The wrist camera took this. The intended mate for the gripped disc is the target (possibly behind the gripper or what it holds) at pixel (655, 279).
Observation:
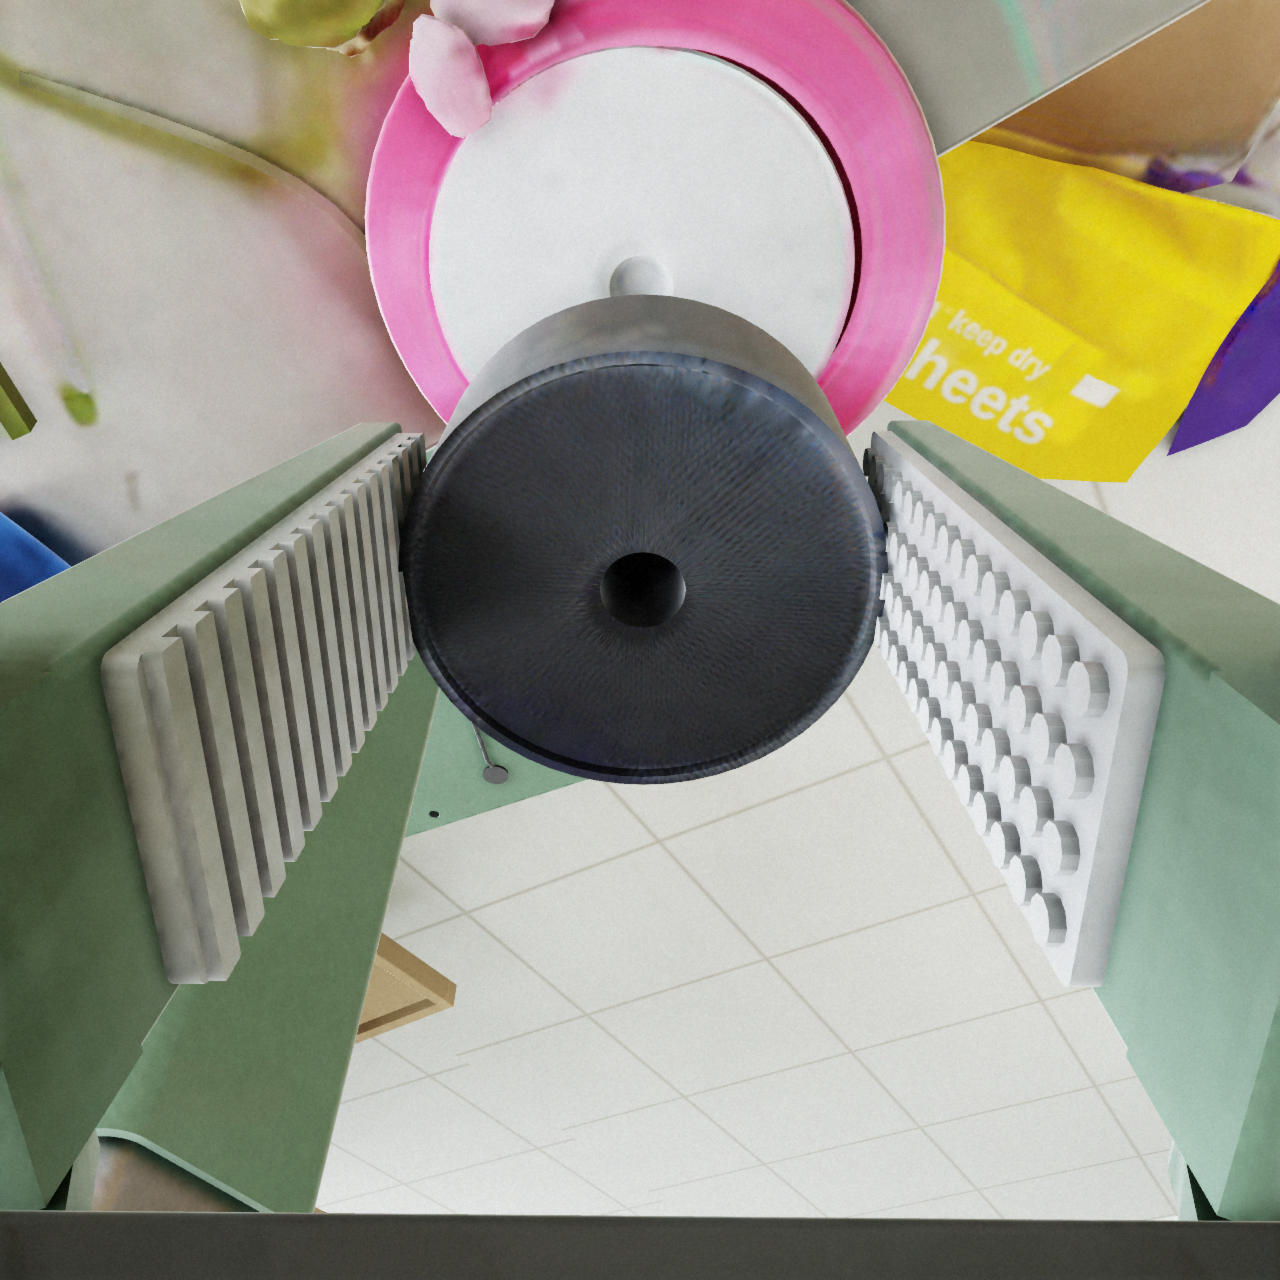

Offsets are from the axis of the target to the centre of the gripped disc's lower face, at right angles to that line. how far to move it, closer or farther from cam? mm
closer, 16 mm

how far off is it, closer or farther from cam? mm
farther, 16 mm

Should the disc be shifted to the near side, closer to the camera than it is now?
Yes

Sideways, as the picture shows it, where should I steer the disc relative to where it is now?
Further right

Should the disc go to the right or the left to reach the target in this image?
The right

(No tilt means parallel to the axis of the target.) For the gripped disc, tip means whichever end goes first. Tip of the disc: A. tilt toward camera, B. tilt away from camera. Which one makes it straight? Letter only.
A
